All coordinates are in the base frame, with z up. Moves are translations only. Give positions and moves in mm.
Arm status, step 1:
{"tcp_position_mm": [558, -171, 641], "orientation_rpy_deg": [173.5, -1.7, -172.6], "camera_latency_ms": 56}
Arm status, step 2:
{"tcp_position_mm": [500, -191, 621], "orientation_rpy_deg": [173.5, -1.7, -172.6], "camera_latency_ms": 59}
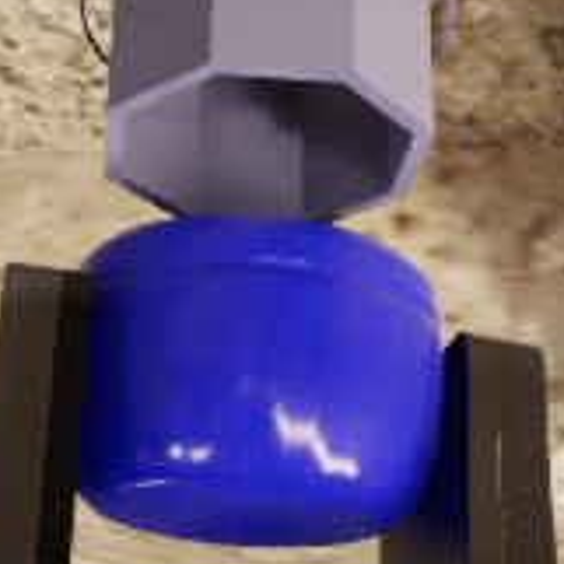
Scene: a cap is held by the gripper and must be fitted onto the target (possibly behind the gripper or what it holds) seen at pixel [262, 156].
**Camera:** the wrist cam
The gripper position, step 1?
[558, -171, 641]

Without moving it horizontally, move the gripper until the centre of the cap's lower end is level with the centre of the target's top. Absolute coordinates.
[500, -191, 617]

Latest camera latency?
59 ms
